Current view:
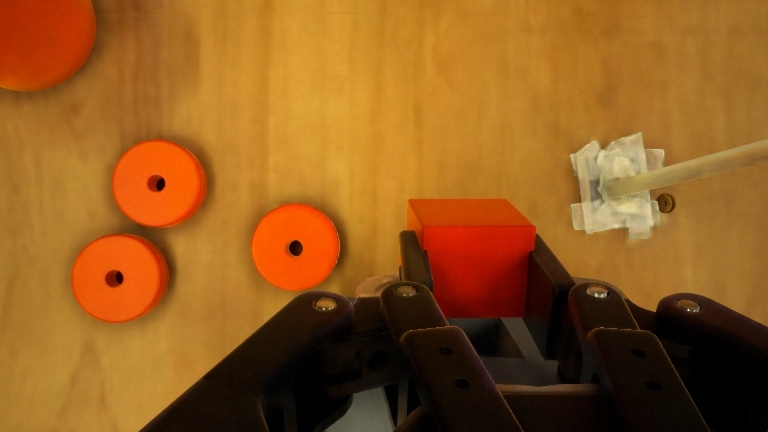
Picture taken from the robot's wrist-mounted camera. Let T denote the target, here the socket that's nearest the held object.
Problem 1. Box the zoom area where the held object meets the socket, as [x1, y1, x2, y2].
[300, 132, 600, 432]
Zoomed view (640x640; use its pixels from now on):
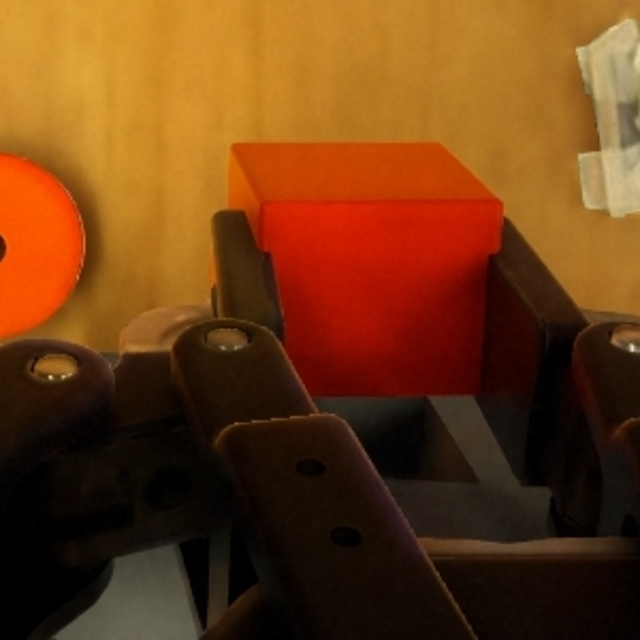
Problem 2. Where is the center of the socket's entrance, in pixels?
[341, 428]
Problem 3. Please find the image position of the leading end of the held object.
[347, 349]
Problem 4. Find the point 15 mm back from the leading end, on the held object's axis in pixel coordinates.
[353, 254]
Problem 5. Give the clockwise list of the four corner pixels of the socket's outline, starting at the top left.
[220, 382], [426, 395], [485, 484], [237, 469]
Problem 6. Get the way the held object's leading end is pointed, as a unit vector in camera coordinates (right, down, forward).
[-0.01, 0.96, 0.27]
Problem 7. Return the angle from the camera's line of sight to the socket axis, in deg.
69°
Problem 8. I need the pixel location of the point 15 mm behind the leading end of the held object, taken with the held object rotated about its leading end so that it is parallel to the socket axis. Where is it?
[358, 252]
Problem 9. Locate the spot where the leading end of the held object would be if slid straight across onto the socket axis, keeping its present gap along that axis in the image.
[351, 335]
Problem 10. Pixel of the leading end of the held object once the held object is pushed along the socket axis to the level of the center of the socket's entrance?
[337, 446]
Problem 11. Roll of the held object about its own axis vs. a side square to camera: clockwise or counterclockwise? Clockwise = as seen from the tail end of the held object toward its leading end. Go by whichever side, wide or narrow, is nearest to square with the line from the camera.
Counterclockwise
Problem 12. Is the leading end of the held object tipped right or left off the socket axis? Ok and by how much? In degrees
Right, 3°
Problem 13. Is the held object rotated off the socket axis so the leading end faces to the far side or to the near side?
Far side
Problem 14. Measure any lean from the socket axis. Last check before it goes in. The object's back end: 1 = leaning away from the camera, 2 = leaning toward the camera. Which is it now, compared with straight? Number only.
2
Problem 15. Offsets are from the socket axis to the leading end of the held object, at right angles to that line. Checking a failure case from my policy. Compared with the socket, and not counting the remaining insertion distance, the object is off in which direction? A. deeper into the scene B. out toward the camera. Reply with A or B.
B
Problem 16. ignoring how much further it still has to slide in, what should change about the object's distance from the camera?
make it farther
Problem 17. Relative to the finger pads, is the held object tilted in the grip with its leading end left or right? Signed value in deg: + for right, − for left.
0
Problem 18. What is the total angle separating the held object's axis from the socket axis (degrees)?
7°
